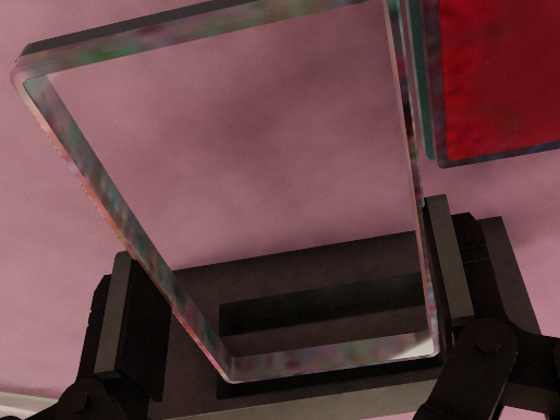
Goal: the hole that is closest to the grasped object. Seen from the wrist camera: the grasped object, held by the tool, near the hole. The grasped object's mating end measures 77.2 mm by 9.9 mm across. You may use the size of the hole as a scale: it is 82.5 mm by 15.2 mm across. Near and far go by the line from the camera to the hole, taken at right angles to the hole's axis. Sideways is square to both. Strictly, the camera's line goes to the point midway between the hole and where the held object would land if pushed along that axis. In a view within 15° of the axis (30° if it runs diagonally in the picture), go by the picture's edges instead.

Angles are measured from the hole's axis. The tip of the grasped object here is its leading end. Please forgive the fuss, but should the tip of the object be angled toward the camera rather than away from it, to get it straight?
No
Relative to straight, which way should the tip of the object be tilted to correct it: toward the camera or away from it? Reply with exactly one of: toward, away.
away
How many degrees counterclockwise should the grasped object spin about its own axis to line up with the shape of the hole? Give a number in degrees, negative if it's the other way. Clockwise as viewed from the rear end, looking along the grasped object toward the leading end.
1
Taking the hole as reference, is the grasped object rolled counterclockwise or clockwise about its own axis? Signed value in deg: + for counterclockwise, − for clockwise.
-1
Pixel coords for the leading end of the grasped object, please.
(331, 359)
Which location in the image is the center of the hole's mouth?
(326, 364)
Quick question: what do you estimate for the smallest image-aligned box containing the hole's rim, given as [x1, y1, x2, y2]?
[215, 328, 444, 400]
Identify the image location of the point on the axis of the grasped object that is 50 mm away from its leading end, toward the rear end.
(302, 272)
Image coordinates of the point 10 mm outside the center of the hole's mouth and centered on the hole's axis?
(321, 351)
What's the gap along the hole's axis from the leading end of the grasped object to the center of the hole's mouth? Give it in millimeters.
3 mm
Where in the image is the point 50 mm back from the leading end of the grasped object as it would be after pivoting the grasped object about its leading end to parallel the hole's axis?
(302, 283)
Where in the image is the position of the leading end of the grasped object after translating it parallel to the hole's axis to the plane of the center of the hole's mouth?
(332, 362)
